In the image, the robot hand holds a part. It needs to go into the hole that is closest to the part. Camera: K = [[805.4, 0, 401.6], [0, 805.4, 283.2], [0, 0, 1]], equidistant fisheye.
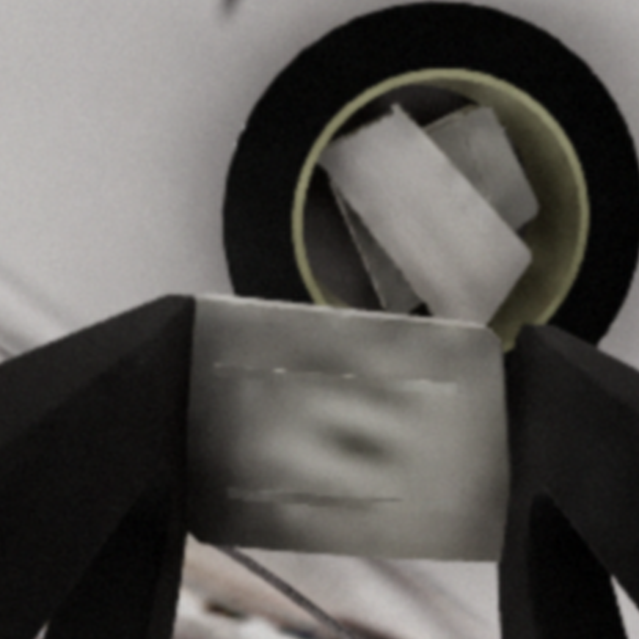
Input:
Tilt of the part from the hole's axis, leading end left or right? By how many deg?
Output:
right, 5 degrees

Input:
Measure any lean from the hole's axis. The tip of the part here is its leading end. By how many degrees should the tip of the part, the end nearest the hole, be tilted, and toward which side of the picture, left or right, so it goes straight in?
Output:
5° to the left

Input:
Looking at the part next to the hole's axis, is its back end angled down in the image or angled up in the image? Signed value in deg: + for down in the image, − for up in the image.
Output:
-11

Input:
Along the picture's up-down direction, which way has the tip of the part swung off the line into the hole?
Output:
Downward

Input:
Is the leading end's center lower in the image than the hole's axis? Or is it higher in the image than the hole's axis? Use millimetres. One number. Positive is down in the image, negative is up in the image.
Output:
13.2

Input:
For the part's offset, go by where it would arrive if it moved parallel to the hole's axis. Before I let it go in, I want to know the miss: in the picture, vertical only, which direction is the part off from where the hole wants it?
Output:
Down

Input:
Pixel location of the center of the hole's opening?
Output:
(447, 223)

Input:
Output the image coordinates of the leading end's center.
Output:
(350, 418)

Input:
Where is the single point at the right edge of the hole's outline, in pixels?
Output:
(581, 220)

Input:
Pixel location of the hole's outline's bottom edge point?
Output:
(445, 362)

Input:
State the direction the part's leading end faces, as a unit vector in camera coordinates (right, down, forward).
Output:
[-0.09, -0.02, 1.00]

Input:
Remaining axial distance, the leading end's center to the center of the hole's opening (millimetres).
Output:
32.1 mm

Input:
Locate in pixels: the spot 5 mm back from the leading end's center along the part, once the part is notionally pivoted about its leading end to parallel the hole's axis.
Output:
(357, 440)

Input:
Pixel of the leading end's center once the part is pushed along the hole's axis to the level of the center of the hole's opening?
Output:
(320, 328)

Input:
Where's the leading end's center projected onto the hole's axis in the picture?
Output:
(530, 268)
